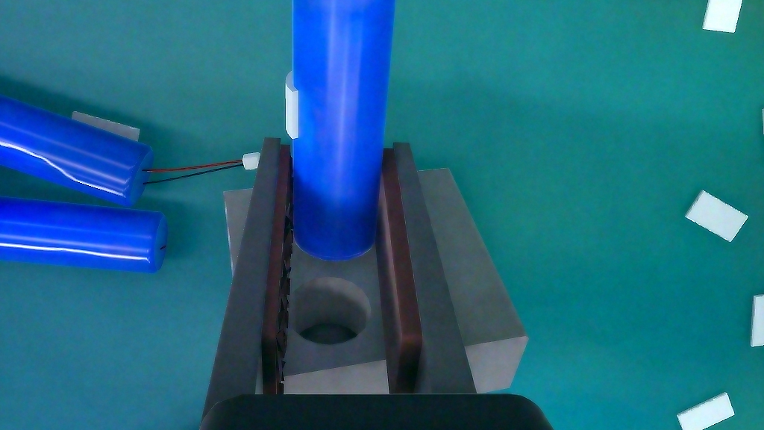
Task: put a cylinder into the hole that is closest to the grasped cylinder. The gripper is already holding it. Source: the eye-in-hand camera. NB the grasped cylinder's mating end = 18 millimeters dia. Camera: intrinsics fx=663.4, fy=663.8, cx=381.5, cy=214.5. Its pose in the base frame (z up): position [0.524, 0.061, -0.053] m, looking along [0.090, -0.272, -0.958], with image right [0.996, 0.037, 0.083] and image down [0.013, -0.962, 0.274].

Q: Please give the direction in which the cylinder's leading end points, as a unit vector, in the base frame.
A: [-0.01, -0.95, -0.33]
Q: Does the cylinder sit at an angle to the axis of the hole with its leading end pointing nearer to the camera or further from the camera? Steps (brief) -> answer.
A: If it were straight, the cylinder would be seen about 43° from end-on
It's seen about 53° from end-on
Its rear end leans 53 - 43 = 10° further from the camera, so its leading end points nearer to the camera
=> Nearer
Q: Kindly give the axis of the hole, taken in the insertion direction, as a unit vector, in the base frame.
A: [0.00, -0.88, -0.48]
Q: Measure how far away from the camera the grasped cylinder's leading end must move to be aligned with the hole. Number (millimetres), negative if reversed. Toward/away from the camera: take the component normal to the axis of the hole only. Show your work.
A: Leading end at [334, 238], hole at [328, 309]
Gap along the axis ≈ 12.9 mm
Pushed straight in, it lands at [333, 276]
Its miss has a component of 32.9 px further from the camera
Scale that way ≈ 3.44 px/mm
Offset = 32.9 / 3.44 = 9.6 mm
=> -9.6
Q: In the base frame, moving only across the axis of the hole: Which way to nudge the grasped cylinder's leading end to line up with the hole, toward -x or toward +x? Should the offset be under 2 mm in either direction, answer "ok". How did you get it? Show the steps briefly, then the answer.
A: Move to the right ≈ -0.8 mm, along [1.00, -0.01, 0.02]
Move further from the camera ≈ -9.6 mm, along [0.02, 0.48, -0.88]
x: -0.8 × 1.0 + -9.6 × 0.02 = -1.0 mm
=> ok
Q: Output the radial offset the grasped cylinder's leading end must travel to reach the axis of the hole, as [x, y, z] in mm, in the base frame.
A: [-1.0, -4.6, 8.4]
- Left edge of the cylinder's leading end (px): [293, 237]
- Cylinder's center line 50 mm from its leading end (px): [344, 13]
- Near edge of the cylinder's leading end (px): [334, 264]
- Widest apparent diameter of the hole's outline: 84 px
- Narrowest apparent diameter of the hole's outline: 67 px
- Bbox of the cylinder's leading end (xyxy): [293, 214, 375, 264]
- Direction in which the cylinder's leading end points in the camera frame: [-0.08, 0.82, 0.57]
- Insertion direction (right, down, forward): [-0.07, 0.71, 0.70]
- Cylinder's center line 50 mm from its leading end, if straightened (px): [341, 33]
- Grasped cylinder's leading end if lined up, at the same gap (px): [329, 271]
